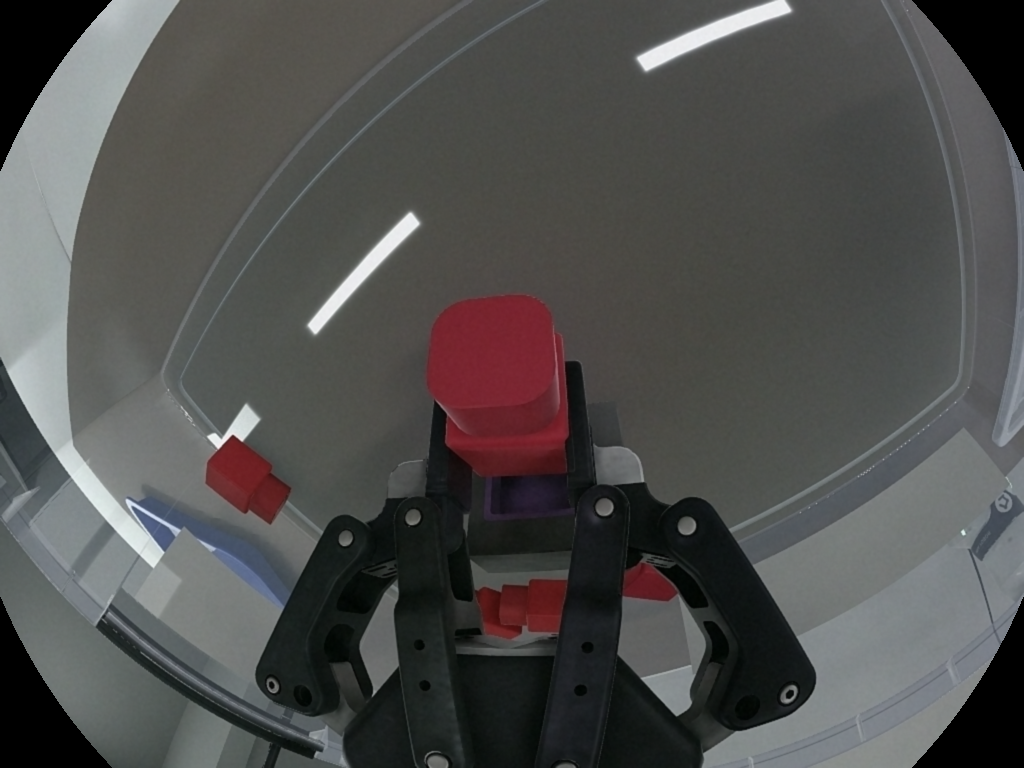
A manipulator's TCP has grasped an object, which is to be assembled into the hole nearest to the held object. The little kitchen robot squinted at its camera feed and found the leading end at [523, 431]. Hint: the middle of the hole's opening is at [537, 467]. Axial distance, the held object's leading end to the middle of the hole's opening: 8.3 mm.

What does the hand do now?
Tilt the object's back end 16 degrees away from the viewer, pivoting on its leading end. Move the object 11.0 mm toward the viewer. Then push it straight in.

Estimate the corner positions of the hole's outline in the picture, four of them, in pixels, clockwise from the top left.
[494, 434], [580, 423], [588, 506], [490, 514]

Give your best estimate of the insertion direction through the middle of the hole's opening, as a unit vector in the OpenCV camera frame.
[0.24, 0.64, 0.73]

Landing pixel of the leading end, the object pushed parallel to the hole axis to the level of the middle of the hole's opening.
[528, 443]
